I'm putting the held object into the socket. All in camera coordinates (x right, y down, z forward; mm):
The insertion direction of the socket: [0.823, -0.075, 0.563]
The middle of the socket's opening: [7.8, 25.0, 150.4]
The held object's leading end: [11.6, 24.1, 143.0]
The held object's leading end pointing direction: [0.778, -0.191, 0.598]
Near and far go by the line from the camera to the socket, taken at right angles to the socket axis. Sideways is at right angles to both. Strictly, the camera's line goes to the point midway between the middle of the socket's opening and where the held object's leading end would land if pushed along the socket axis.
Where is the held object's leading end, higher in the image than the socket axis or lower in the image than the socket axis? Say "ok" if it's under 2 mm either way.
ok
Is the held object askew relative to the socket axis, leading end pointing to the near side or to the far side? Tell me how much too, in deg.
far side, 1.2 degrees
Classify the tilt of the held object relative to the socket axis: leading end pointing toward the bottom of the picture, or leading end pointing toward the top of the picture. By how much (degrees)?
up, 7.3 degrees
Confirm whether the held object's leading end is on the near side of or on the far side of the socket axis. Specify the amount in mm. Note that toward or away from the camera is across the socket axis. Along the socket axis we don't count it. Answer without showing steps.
near side, 8 mm
